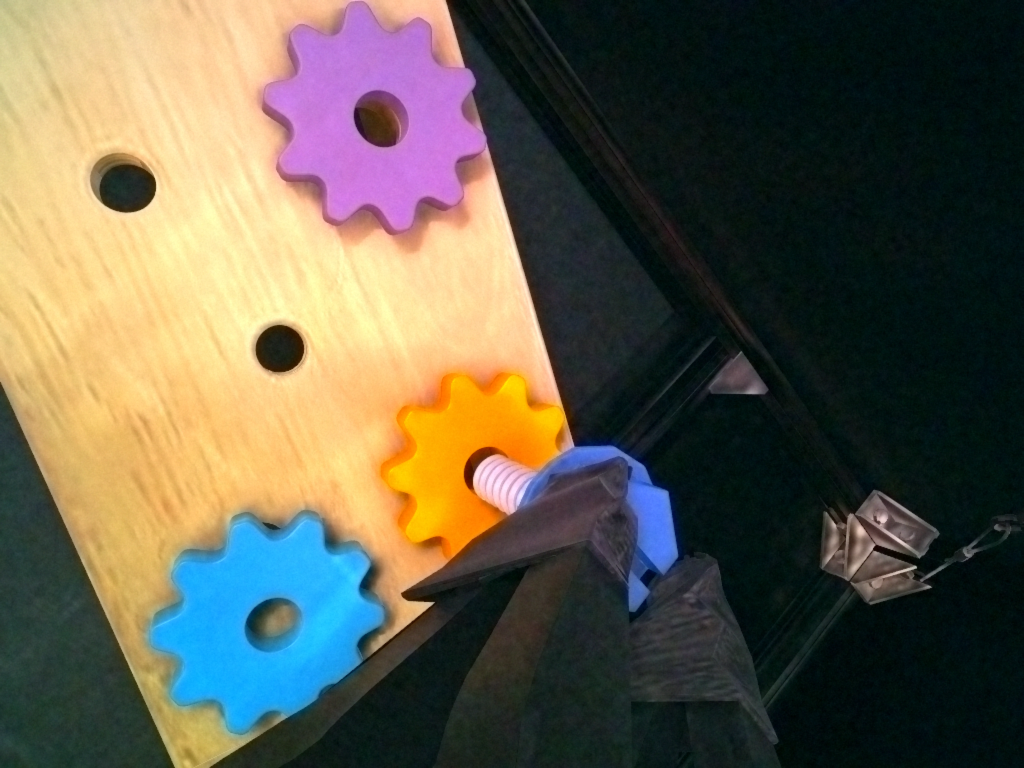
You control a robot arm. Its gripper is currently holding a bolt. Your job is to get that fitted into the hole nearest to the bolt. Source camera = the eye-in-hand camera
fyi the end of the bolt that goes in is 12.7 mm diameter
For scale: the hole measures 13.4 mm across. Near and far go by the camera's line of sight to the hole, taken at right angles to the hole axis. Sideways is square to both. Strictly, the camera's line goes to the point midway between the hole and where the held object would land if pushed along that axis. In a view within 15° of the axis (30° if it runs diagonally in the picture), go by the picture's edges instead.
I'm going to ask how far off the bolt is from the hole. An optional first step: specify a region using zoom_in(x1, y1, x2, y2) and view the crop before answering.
zoom_in(440, 420, 560, 540)
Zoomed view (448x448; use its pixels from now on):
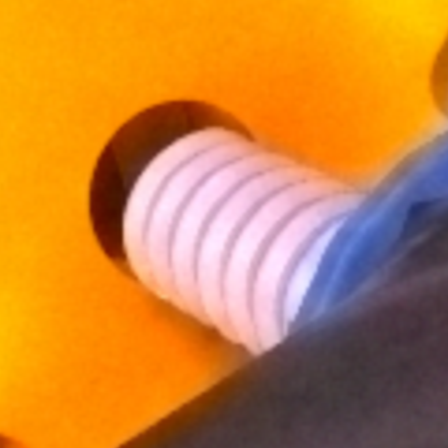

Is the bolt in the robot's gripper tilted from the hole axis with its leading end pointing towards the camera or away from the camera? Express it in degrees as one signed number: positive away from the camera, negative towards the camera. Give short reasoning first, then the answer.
If it were straight, the bolt would be seen about 24° from end-on
It's seen about 28° from end-on
Its tail end leans 28 - 24 = 4° away from the camera, so its leading end points towards the camera
So: -4

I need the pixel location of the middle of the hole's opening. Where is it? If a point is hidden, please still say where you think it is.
[180, 194]

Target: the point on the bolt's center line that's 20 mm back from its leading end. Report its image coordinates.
[327, 271]

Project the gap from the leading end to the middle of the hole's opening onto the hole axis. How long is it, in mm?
3.6 mm

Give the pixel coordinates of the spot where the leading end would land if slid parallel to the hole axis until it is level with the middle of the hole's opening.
[177, 192]
